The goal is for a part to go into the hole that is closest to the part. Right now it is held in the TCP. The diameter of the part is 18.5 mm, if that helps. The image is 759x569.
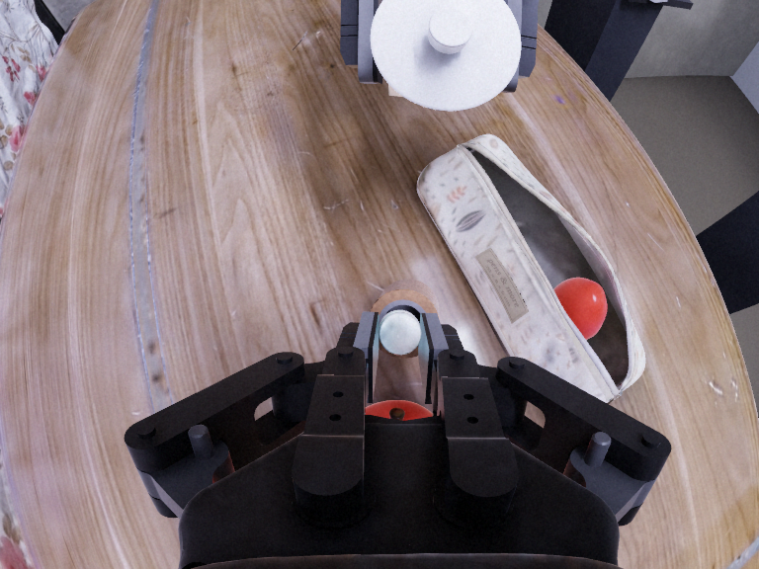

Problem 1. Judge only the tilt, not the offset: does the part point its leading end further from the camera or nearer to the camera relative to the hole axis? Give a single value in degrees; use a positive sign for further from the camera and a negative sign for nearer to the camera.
15

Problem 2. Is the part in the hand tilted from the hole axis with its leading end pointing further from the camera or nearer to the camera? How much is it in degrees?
further, 15 degrees

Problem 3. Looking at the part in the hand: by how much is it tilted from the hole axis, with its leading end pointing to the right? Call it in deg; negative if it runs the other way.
-2

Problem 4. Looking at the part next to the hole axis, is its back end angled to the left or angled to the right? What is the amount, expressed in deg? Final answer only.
right, 2 degrees

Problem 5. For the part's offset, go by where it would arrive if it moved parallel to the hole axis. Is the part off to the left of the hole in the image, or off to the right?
It's off to the left.

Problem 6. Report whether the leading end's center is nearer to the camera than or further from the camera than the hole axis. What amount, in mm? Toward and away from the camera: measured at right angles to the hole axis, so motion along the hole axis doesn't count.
nearer, 1 mm
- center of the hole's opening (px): (403, 325)
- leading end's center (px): (399, 331)
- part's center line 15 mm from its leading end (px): (400, 333)
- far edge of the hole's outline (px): (397, 343)
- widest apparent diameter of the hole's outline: 41 px
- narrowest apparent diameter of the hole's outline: 39 px
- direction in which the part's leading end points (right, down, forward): [0.04, 0.07, 1.00]
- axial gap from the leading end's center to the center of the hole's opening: 15 mm
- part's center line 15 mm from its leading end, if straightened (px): (395, 342)
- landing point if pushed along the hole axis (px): (402, 321)
